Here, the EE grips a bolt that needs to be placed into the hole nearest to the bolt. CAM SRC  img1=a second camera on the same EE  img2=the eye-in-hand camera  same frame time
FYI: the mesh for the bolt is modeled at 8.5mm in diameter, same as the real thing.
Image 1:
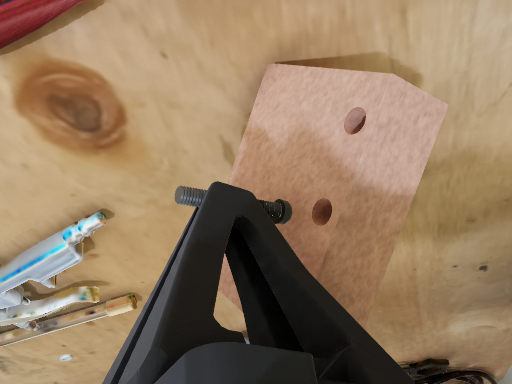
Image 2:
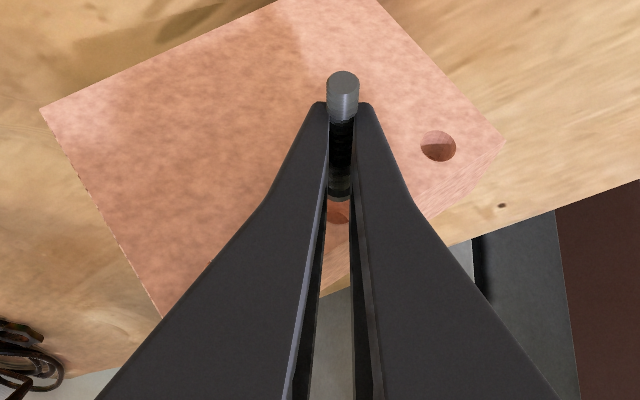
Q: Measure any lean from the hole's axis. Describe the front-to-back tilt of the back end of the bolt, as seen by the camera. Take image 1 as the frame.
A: Leaning away from the camera
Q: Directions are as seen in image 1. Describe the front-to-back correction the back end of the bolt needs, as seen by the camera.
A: Leaning toward the camera
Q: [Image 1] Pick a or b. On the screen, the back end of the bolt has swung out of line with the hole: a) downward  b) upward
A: a
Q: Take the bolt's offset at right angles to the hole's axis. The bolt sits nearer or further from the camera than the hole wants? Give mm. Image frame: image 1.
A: Nearer, 1 mm.
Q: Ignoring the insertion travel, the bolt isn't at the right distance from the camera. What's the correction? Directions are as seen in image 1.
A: Move it farther from the camera.
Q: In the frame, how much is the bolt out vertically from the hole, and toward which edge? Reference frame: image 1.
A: 4 mm, toward the bottom edge
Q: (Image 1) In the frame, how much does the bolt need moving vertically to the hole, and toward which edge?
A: 4 mm, toward the top edge
